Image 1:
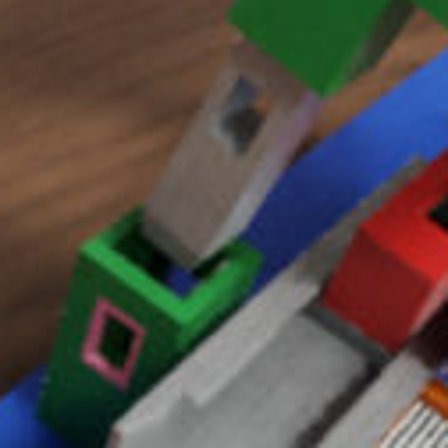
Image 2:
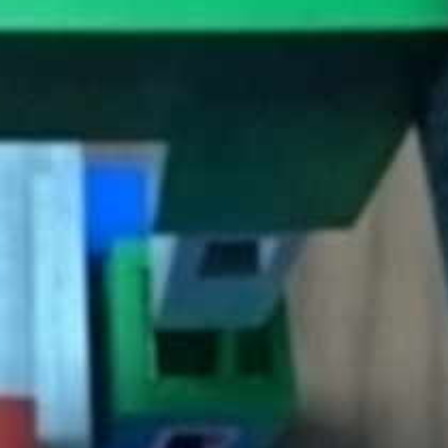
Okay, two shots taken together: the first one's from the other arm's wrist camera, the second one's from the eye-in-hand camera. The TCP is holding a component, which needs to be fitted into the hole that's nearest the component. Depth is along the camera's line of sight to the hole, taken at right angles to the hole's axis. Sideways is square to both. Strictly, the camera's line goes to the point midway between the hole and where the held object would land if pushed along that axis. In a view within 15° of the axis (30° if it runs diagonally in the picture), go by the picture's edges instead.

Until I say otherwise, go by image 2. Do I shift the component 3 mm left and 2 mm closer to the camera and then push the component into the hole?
No. That move goes the wrong way. Swing the component's top 2° right and 8° farther from the camera, pivoting on its leading end. Move the component 3 mm right and 2 mm closer to the camera. Then slide it straight in.
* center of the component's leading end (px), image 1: (180, 241)
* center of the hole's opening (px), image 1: (174, 251)
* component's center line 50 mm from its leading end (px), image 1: (313, 25)
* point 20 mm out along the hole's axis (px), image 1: (204, 170)
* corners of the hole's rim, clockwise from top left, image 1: (112, 247), (166, 206), (235, 255), (183, 299)
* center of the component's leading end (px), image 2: (201, 290)
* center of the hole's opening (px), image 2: (206, 324)
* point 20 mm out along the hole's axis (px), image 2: (239, 262)
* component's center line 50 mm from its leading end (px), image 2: (252, 133)
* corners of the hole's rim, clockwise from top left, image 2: (143, 269), (258, 271), (270, 379), (149, 380)
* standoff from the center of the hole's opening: 6 mm
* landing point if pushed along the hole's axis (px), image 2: (193, 306)
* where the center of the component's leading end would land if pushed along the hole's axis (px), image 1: (172, 263)
